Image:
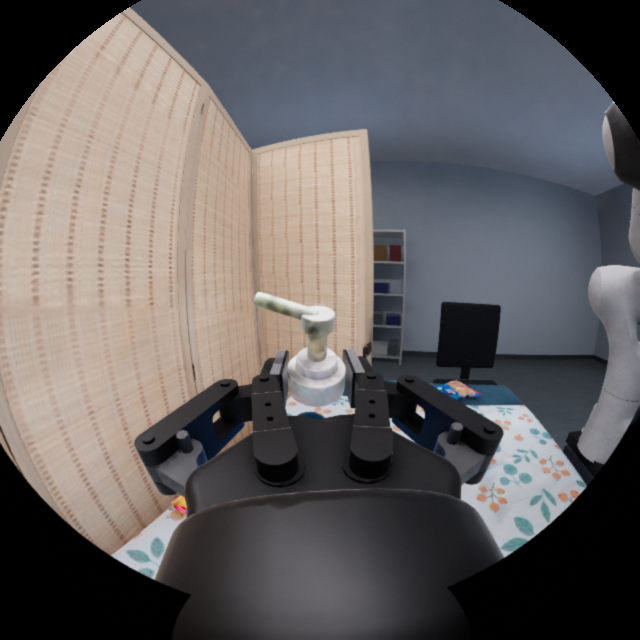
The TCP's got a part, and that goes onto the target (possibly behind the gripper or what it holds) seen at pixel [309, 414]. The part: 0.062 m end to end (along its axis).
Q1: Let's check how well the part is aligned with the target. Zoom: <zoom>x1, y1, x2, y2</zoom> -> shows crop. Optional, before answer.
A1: <zoom>240, 340, 360, 460</zoom>
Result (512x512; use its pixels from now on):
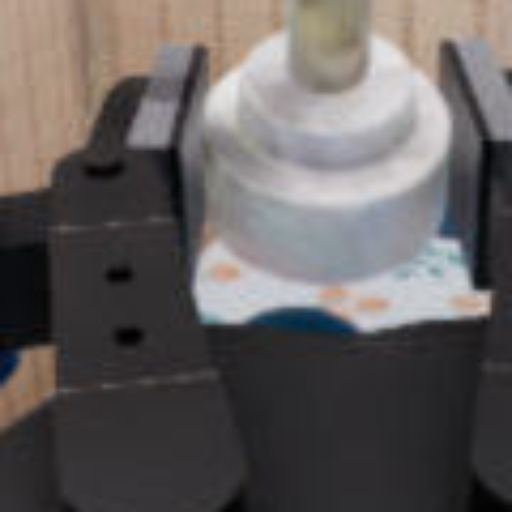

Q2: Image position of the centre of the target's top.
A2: (296, 318)

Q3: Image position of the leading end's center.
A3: (324, 199)

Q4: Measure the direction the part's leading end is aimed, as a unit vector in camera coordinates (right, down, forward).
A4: [-0.03, 0.88, 0.48]

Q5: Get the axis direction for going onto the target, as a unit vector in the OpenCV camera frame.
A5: [-0.01, 0.99, 0.15]

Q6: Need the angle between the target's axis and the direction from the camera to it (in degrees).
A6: 60

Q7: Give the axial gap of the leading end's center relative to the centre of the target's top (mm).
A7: 19.4

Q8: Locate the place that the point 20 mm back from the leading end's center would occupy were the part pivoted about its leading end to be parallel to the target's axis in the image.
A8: (324, 73)

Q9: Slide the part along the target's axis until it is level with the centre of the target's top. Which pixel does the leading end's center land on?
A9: (324, 310)

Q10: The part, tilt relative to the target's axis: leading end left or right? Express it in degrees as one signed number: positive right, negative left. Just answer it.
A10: -1

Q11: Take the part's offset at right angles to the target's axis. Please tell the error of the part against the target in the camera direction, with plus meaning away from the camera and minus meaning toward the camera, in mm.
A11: +2.5 mm

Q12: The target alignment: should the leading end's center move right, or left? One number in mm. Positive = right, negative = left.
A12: -4.3

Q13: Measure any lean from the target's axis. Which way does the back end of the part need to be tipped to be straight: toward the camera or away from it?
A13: The back end needs to be tipped away from the camera.
